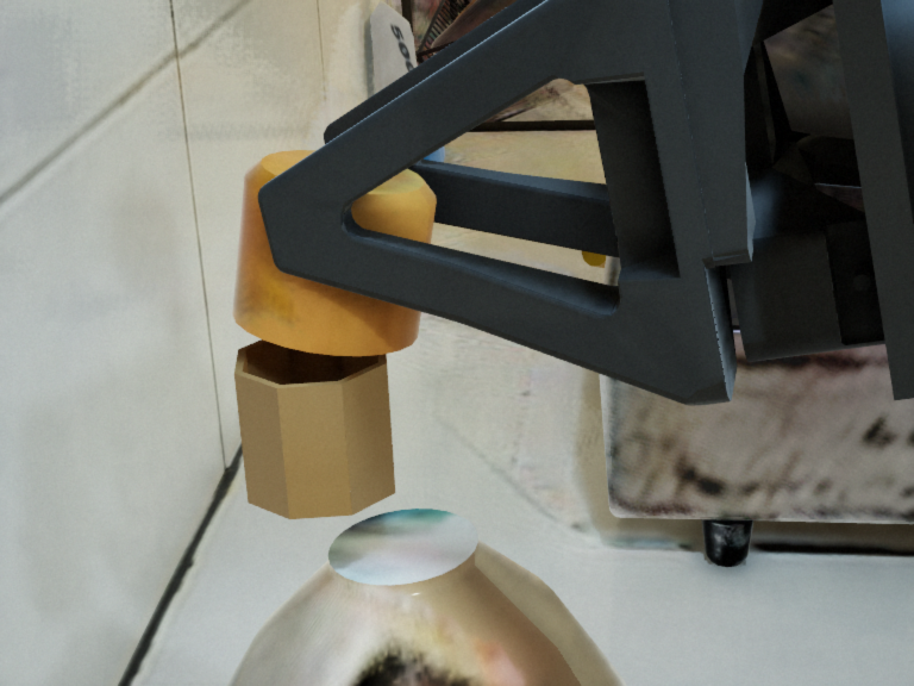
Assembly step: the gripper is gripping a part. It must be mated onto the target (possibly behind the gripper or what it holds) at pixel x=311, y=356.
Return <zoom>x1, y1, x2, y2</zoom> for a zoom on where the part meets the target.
<zoom>130, 150, 500, 520</zoom>
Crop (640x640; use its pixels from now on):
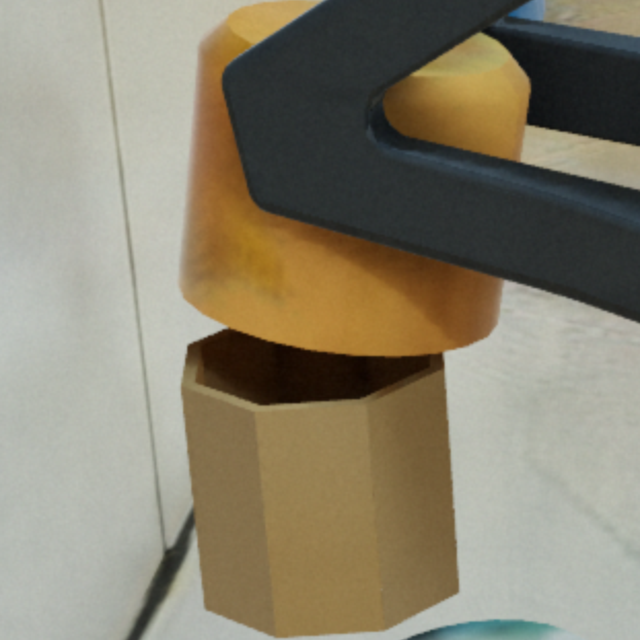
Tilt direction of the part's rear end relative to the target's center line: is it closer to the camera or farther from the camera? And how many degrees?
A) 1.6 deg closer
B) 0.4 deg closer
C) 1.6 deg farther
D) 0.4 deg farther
C
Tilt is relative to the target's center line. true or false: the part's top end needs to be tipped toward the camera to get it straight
true
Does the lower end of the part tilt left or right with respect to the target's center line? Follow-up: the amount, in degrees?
Left, 11.5 deg
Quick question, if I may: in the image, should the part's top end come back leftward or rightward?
It should come back 11.5° leftward.
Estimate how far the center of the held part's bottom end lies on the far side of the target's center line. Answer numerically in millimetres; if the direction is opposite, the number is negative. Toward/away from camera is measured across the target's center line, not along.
6.9
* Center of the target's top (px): [313, 356]
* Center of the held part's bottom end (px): [339, 297]
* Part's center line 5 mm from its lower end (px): [345, 252]
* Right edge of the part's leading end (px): [499, 314]
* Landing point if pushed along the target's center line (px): [341, 328]
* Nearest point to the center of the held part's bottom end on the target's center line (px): [311, 325]
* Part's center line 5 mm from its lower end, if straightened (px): [335, 253]
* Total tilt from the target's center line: 11.6 deg
